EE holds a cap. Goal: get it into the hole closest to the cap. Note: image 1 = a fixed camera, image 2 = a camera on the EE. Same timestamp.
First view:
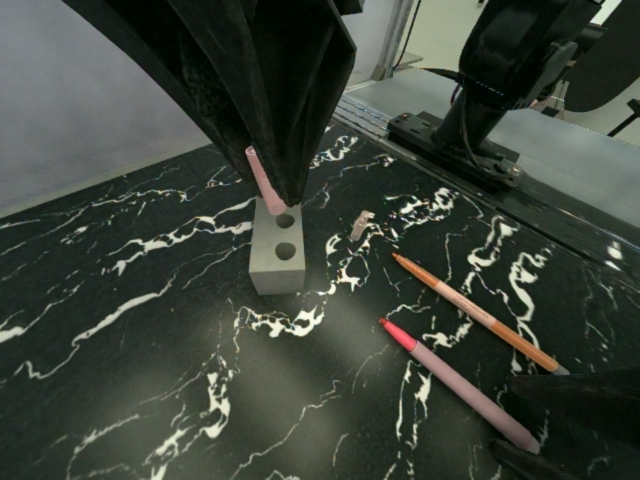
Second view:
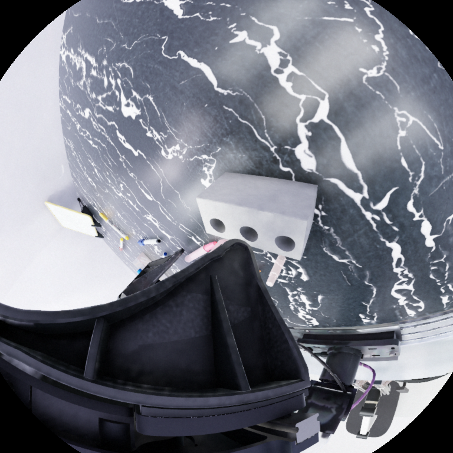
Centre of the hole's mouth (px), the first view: [285, 220]
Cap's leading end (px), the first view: [277, 209]
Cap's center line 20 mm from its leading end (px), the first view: [268, 181]
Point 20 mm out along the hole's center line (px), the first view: [284, 201]
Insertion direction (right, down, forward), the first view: [-0.12, 0.56, 0.82]
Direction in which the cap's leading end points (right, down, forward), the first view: [0.09, 0.66, 0.75]
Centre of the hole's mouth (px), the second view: [248, 234]
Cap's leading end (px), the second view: [225, 246]
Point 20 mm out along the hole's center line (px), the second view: [235, 254]
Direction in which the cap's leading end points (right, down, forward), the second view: [0.40, -0.49, 0.77]
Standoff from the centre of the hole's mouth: 19.5 mm
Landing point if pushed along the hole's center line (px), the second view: [240, 227]
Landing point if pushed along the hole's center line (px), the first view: [279, 227]
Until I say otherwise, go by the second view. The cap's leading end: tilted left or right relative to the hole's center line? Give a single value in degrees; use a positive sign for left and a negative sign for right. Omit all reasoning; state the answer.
2
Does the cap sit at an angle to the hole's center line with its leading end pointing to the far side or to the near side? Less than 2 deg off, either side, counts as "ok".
Far side
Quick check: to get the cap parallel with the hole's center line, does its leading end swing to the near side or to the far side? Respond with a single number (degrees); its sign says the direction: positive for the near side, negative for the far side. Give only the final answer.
14
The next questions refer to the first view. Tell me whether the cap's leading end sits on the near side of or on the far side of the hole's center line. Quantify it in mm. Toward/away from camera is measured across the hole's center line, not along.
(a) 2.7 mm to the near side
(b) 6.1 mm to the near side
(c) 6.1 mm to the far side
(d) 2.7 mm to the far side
b
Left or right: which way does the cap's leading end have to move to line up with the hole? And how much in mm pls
Right, 4.6 mm
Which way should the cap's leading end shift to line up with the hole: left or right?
Right
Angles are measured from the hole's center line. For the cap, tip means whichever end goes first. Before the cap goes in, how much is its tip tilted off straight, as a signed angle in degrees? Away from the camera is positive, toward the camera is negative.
-9°
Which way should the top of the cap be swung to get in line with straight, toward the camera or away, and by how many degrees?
Toward the camera, 9°
